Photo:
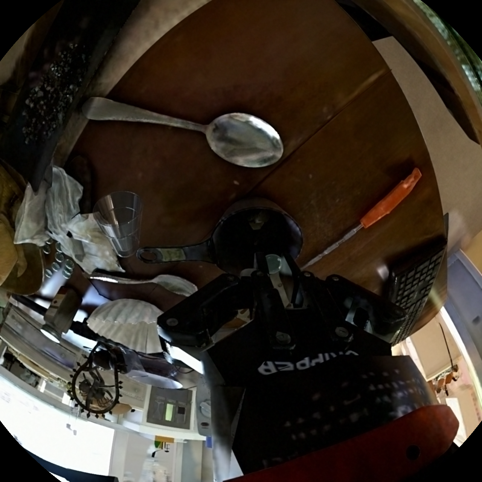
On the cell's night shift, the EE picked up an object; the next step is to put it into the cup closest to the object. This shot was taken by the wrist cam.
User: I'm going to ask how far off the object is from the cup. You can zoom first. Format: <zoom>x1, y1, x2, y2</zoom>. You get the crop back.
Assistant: <zoom>130, 140, 320, 330</zoom>
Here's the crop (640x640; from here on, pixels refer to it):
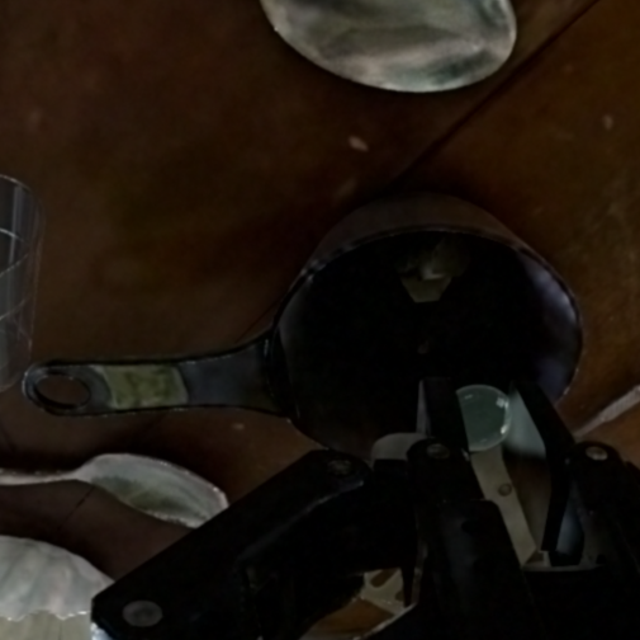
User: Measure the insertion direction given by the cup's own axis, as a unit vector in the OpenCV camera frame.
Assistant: [-0.01, -0.60, 0.80]
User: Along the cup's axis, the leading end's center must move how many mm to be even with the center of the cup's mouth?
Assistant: 22 mm
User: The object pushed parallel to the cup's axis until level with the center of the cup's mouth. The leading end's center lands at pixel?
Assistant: (464, 355)
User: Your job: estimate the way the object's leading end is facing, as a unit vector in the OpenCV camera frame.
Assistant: [0.00, -0.56, 0.83]
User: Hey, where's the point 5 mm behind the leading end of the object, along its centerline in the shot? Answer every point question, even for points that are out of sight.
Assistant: (476, 422)
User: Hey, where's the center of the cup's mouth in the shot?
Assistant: (427, 364)
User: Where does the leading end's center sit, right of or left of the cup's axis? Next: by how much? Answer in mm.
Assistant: 10 mm right
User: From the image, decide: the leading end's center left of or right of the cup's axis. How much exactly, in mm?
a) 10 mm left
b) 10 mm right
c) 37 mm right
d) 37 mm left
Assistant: b
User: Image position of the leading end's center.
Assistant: (474, 409)
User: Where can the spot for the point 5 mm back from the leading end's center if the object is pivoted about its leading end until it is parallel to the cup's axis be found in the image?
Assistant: (477, 423)
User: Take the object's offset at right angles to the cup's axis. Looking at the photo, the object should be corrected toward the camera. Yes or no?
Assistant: No
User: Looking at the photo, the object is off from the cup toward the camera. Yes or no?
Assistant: Yes
